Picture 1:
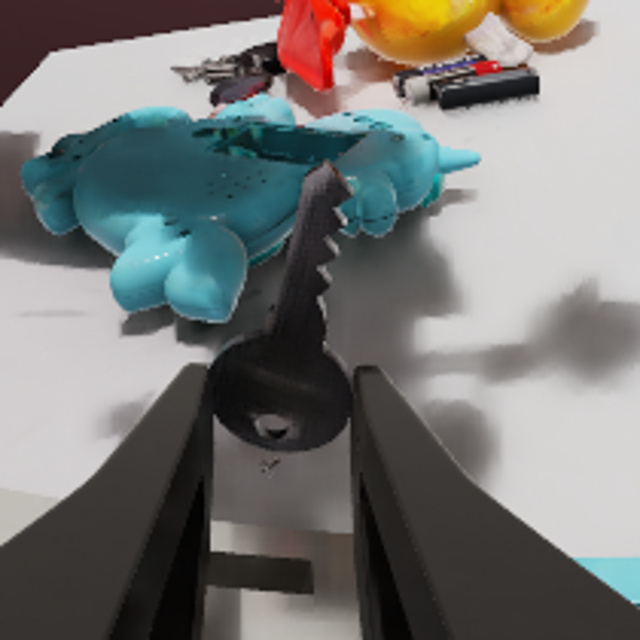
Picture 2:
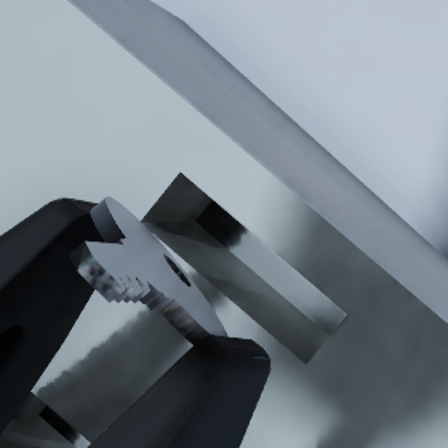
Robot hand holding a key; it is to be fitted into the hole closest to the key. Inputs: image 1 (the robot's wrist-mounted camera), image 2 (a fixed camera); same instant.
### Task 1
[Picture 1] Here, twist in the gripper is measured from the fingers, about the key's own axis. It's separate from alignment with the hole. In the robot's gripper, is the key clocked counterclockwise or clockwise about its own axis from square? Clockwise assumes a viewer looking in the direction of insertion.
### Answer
clockwise
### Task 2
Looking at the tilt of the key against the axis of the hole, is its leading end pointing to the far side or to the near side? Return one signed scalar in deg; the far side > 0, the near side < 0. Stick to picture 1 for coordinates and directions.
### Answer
-4
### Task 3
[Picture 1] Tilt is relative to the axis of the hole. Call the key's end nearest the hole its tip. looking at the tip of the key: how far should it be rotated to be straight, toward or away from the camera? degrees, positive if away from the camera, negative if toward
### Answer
+4°
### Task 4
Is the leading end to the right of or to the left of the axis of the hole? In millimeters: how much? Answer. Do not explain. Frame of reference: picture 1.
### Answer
right, 0.6 mm
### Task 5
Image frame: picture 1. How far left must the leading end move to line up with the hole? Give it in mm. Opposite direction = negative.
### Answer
0.6
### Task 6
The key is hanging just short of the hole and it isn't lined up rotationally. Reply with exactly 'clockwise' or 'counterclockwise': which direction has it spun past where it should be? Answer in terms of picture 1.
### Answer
clockwise
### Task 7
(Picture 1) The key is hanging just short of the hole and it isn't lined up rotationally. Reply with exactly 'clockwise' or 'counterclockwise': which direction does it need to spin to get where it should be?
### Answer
counterclockwise
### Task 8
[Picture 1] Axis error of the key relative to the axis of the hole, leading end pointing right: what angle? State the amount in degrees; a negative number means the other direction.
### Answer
0
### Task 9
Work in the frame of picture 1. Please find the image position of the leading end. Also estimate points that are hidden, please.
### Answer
(267, 445)
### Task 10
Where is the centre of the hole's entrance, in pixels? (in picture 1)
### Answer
(235, 570)
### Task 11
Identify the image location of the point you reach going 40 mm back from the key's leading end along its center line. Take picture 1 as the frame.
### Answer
(326, 181)
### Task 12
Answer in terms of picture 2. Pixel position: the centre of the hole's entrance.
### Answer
(242, 268)
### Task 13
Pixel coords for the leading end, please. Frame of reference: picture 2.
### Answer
(178, 278)
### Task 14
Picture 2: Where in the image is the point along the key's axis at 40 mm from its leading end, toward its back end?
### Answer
(93, 268)
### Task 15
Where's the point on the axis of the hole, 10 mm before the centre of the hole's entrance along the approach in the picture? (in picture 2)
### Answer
(221, 269)
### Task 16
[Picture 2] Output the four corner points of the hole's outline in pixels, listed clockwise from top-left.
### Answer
(180, 171), (347, 314), (305, 364), (139, 222)
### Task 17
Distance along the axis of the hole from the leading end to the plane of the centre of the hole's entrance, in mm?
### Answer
30.1 mm
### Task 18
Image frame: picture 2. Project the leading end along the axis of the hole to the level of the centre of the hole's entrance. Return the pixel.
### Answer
(245, 272)
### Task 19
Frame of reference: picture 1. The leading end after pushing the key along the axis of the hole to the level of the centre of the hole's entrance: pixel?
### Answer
(239, 572)
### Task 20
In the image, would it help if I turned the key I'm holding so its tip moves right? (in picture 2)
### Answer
Yes
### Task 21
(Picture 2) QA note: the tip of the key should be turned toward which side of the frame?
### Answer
Right
